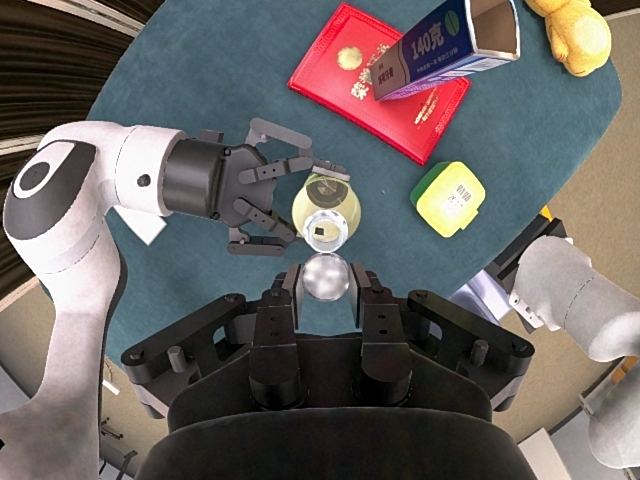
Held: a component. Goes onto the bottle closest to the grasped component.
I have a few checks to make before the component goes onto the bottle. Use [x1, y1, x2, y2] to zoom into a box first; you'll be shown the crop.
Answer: [250, 190, 380, 320]
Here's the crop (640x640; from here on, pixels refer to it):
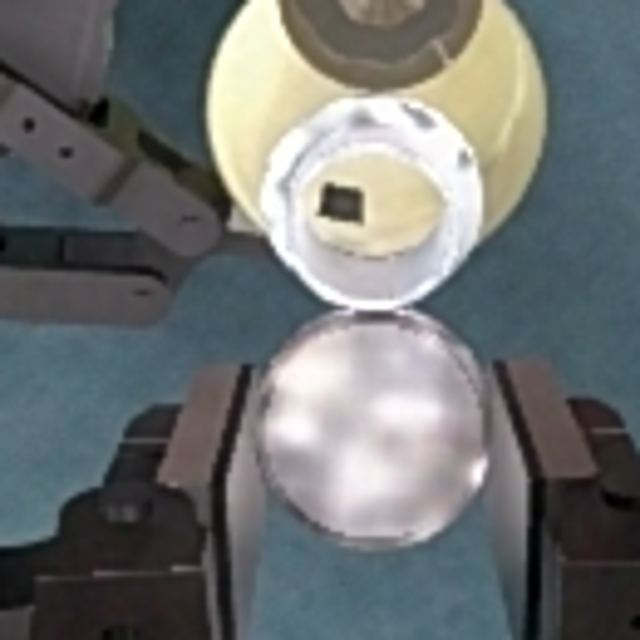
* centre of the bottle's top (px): x=372, y=228
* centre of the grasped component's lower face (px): x=373, y=420
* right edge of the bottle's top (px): x=462, y=229
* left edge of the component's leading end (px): x=257, y=419
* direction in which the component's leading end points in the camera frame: [0.02, 0.02, 1.00]
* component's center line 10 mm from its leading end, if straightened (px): x=373, y=461
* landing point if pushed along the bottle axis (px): x=374, y=313
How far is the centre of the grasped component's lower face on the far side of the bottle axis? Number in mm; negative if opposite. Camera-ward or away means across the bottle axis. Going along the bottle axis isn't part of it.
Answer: +12.7
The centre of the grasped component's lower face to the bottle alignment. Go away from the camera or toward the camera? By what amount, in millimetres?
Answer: 12.7 mm toward
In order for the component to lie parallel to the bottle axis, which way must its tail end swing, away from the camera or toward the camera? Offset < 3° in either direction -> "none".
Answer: away
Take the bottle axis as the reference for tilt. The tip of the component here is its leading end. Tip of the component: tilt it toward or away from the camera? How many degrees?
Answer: Toward, 22°
